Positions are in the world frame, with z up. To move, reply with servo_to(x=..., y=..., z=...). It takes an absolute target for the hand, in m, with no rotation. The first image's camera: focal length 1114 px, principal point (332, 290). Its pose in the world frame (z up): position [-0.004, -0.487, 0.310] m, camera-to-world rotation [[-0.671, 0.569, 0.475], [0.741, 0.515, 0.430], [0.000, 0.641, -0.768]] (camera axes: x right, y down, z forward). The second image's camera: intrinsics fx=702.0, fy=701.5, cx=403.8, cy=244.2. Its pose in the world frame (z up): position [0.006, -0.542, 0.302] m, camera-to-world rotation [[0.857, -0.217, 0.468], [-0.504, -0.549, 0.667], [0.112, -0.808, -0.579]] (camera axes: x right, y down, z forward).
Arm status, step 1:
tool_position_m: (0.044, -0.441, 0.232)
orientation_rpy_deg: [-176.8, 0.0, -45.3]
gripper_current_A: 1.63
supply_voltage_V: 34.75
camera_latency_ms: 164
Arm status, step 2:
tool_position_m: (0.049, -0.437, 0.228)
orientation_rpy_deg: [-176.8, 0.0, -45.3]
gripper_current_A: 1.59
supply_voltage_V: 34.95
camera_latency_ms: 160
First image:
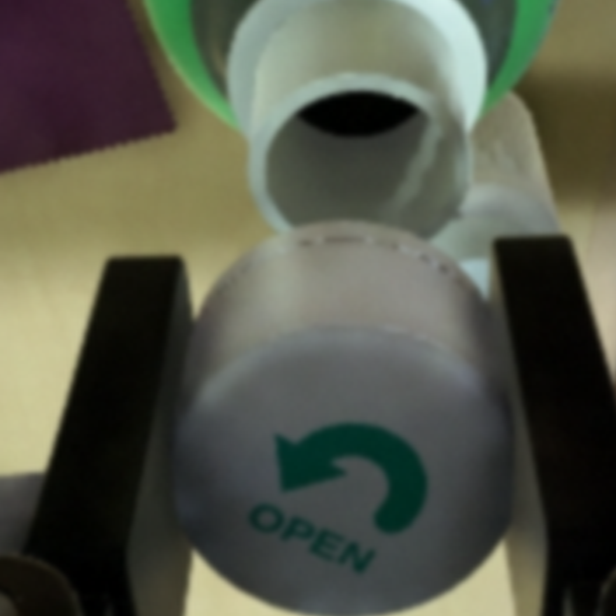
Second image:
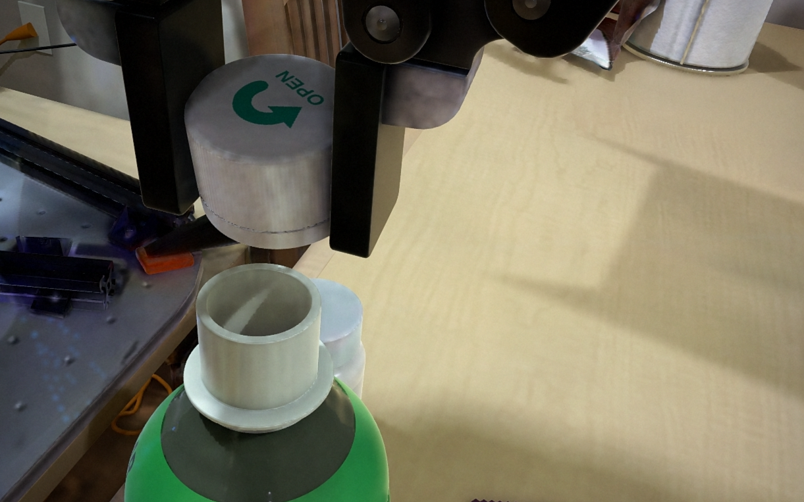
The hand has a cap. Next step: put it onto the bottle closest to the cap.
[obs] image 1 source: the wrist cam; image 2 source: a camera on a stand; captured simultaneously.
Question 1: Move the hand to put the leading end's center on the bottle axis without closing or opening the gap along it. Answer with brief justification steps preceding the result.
Now at (0.049, -0.437, 0.228)
Move by (-0.006, -0.003, 0.000)
x: 0.049 - 0.006 = 0.043
y: -0.437 - 0.003 = -0.440
z: 0.228 + 0.000 = 0.228
Final answer: servo_to(x=0.043, y=-0.440, z=0.228)
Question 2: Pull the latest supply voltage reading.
34.95 V
